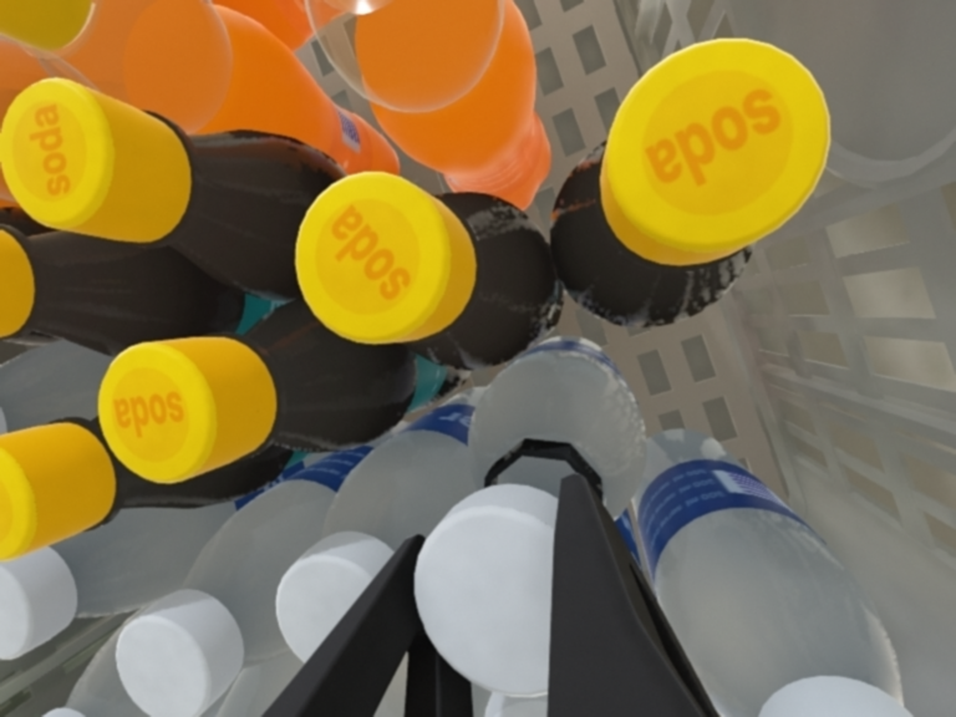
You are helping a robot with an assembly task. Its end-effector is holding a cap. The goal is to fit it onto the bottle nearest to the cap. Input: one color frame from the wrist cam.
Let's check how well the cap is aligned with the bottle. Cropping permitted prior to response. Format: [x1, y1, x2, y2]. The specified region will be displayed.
[350, 350, 680, 680]
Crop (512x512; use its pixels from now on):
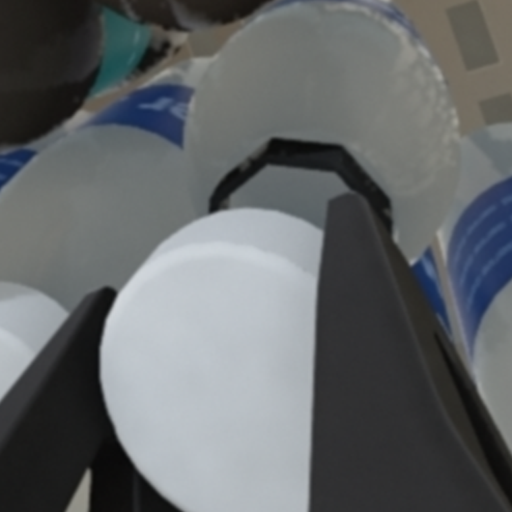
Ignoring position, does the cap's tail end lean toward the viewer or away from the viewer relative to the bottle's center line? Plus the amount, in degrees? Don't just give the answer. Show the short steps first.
If it were straight, the cap would be seen about 32° from end-on
It's seen about 30° from end-on
Its tail end leans 32 - 30 = 2° toward the viewer, so its leading end points away from the viewer
Final answer: toward, 2 degrees
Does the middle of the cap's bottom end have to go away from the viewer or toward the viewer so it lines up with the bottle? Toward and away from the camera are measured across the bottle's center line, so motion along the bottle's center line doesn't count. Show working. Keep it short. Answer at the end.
Leading end at (261, 337), bottle at (296, 246)
Gap along the axis ≈ 11.7 mm
Pushed straight on, it lands at (273, 287)
Its miss has a component of 45.7 px away from the viewer
Scale that way ≈ 7.29 px/mm
Offset = 45.7 / 7.29 = 6.3 mm
Final answer: toward
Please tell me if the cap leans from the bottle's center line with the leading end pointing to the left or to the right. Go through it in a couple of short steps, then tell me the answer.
Leading end at (261, 337)
10 mm back along its center line: (237, 384)
If it were straight, that would be at (247, 392)
The difference has a component of 11.6 px to the left
At about 10.24 px/mm, that's 11.6 / 10.24 = 1.1 mm
Its tail end leans asin(1.1 / 10) = 6° that way, so its leading end points to the right
Final answer: right
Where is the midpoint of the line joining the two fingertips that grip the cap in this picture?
(241, 275)
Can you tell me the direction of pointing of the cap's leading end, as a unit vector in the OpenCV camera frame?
[0.32, -0.04, 0.95]
